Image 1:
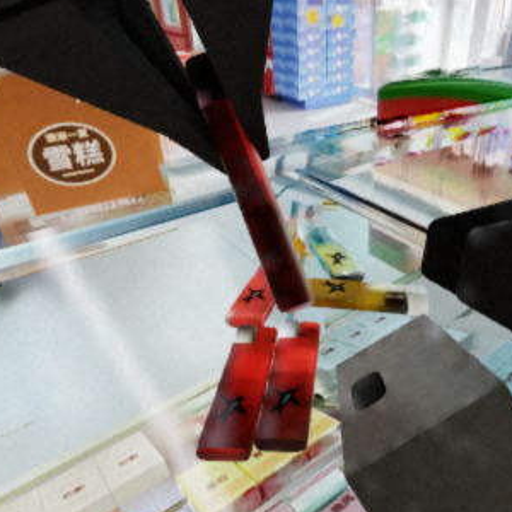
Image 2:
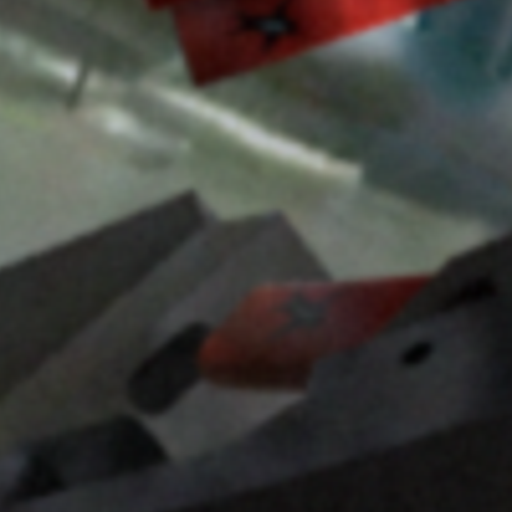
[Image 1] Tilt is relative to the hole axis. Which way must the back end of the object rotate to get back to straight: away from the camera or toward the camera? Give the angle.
Toward the camera, 11°

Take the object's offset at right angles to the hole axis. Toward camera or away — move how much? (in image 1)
5.4 mm toward the camera.

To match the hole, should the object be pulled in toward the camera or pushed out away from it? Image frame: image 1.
Pulled in

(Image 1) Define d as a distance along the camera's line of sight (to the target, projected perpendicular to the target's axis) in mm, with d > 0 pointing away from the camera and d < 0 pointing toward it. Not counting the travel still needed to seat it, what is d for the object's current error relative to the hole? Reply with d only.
5.4

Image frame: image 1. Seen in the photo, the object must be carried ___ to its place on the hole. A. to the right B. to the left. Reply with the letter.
A

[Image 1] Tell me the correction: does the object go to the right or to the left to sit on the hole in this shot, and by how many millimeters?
To the right, 4.9 millimeters

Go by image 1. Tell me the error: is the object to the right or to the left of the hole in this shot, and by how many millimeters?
To the left, 4.9 millimeters

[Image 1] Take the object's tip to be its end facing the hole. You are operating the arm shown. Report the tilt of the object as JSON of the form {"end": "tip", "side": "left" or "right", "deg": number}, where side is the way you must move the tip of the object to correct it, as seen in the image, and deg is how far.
{"end": "tip", "side": "right", "deg": 10}

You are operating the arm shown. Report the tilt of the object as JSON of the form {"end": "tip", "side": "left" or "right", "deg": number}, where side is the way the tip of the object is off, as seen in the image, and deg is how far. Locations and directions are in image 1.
{"end": "tip", "side": "left", "deg": 10}

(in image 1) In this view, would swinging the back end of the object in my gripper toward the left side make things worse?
No
